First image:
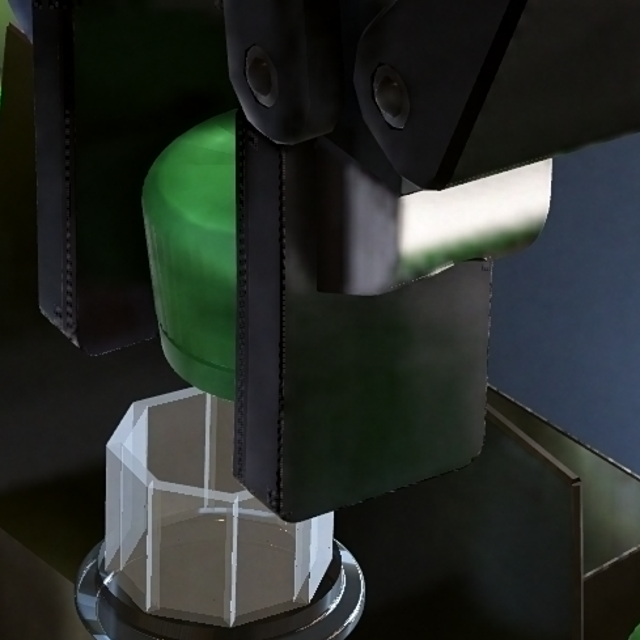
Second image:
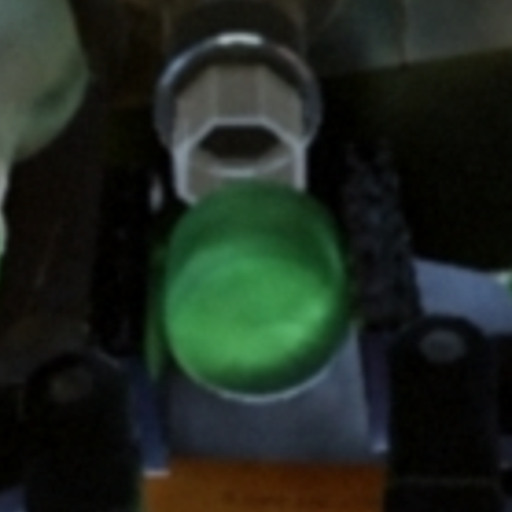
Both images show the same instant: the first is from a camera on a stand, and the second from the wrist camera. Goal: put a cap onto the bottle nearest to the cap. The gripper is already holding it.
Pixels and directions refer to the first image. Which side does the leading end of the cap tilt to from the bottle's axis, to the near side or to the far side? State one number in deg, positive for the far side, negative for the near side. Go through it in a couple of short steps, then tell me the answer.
If it were straight, the cap would be seen about 60° from end-on
It's seen about 56° from end-on
Its rear end leans 60 - 56 = 4° to the near side, so its leading end points to the far side
=> 4

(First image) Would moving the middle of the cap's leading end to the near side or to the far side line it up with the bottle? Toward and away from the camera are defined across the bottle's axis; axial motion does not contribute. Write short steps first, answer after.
The first image: leading end at (303, 325), bottle at (222, 440)
The second image: leading end at (256, 257), bottle at (240, 170)
Let g be the gap along the axis, d the offset away from the first image's camera, and s the offset to the right in the first image
s ≈ 7.1 mm
In the first image it looks 10.5 mm out along the axis: 0.86 g + 0.52 d - 0.01 s = 10.5
In the second image it looks 1.6 mm across the axis (right is positive): 0.86 d - 0.51 s = 1.6
Solving: g = 8.6 mm, d = 6.1 mm
=> Near side

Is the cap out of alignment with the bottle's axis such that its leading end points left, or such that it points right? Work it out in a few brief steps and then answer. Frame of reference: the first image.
Leading end at (303, 325)
10 mm back along its center line: (291, 233)
If it were straight, that would be at (306, 228)
The difference has a component of 14.8 px left
At about 11.28 px/mm, that's 14.8 / 11.28 = 1.3 mm
Its rear end leans asin(1.3 / 10) = 7° that way, so its leading end points right
=> Right
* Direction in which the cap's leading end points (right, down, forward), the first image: [0.07, 0.80, 0.59]
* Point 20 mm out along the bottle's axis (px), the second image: (245, 264)
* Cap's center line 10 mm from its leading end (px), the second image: (258, 297)
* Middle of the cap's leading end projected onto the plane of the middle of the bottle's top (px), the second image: (253, 218)
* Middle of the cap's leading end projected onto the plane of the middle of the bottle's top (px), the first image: (301, 408)

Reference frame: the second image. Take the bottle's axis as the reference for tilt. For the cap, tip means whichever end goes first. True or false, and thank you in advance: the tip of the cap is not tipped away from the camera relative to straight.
False

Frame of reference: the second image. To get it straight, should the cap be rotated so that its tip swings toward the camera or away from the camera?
Toward the camera

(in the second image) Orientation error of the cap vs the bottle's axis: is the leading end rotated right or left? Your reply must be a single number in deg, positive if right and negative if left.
0
